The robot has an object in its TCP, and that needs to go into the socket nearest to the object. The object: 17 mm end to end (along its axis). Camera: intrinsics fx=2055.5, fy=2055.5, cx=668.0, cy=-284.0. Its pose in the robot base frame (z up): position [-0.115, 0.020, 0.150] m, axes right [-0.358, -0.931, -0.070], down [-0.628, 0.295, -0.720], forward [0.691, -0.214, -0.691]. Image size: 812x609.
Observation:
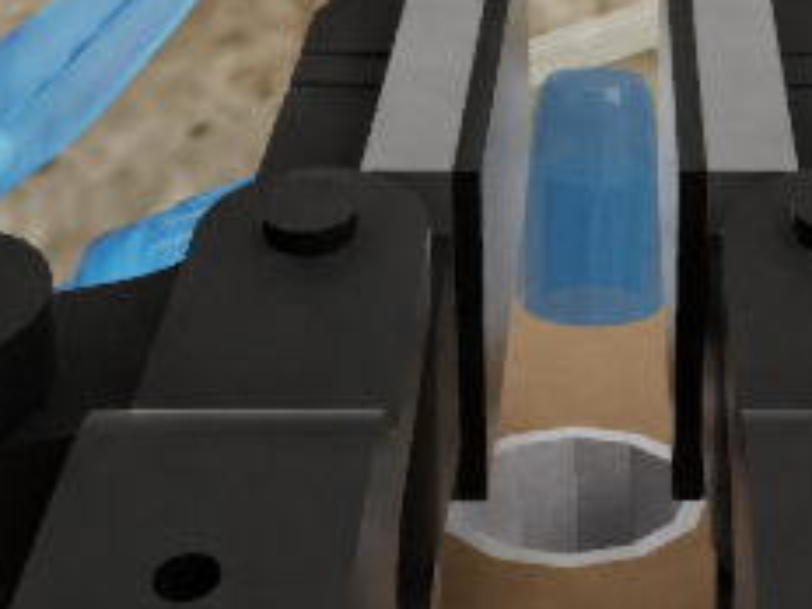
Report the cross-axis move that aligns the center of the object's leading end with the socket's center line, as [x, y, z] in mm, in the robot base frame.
[-1.1, 1.9, 1.3]
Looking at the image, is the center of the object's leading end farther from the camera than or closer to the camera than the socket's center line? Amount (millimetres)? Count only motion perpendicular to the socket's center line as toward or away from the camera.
2.0 mm farther
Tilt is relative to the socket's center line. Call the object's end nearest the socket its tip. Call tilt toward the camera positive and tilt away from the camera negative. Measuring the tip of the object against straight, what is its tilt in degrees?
+4°
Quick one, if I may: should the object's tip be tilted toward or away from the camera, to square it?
Away
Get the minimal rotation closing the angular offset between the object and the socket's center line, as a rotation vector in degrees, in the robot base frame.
[-2, -4, 0]
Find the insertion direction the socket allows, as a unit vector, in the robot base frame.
[-0.53, 0.26, -0.80]
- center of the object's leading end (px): (592, 302)
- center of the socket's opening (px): (571, 492)
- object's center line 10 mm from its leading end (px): (593, 170)
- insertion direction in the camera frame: [0.00, 0.99, 0.13]
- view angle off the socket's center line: 62 degrees
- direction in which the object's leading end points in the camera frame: [-0.01, 1.00, 0.05]
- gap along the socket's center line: 13.9 mm
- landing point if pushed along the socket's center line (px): (593, 478)
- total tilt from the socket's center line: 4 degrees
